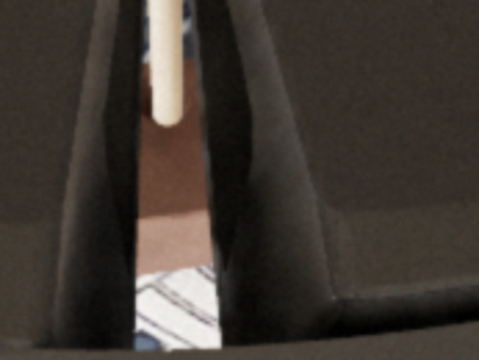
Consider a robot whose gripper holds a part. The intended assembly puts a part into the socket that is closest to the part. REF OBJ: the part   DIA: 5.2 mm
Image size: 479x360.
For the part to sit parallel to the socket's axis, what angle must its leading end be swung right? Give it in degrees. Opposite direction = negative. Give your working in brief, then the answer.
Leading end at (167, 115)
20 mm back along its center line: (166, 40)
If it were straight, that would be at (185, 42)
The difference has a component of 19.2 px left
At about 6.27 px/mm, that's 19.2 / 6.27 = 3.1 mm
Its rear end leans asin(3.1 / 20) = 9° that way, so its leading end points right
Answer: -9

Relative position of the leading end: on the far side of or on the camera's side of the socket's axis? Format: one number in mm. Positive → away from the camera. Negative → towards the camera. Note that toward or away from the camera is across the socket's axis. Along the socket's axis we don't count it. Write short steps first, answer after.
Leading end at (167, 115), socket at (161, 99)
Gap along the axis ≈ 4.6 mm
Pushed straight in, it lands at (164, 130)
Its miss has a component of 29.8 px towards the camera
Scale that way ≈ 4.3 px/mm
Offset = 29.8 / 4.3 = 6.9 mm
Answer: -6.9

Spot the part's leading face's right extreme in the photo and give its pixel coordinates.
(182, 117)

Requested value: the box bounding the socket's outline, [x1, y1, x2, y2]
[133, 76, 189, 122]

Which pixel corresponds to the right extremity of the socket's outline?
(190, 105)

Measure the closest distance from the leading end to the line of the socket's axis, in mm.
7.1 mm
